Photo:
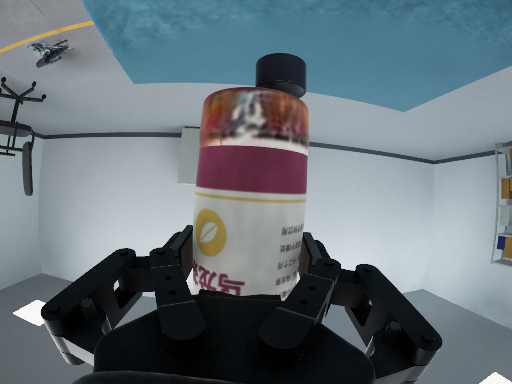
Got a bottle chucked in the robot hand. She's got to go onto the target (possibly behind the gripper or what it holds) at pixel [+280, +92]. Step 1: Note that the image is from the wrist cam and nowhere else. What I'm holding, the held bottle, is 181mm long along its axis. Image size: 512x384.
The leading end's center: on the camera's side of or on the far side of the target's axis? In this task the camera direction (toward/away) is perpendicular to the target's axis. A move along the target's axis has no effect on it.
Far side
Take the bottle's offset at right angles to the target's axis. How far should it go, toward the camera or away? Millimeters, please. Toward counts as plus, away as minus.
+5.0 mm
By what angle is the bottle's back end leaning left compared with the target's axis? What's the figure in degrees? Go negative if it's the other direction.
+1
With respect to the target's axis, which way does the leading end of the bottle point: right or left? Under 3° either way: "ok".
ok
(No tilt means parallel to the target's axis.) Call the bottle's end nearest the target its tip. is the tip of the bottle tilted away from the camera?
no
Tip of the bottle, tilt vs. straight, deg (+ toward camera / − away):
4°
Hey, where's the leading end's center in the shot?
(256, 102)
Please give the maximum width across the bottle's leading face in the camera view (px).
98
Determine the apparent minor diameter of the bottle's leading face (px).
31
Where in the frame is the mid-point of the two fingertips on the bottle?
(247, 243)
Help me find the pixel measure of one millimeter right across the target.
1.7
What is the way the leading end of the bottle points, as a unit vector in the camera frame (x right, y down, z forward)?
[0.07, -1.00, -0.05]
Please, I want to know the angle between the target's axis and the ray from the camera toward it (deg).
65
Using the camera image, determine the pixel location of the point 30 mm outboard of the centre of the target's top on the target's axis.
(278, 141)
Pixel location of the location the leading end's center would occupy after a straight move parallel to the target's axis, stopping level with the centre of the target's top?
(256, 94)
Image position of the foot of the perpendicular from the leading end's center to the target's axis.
(280, 100)
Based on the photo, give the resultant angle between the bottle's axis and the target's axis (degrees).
4
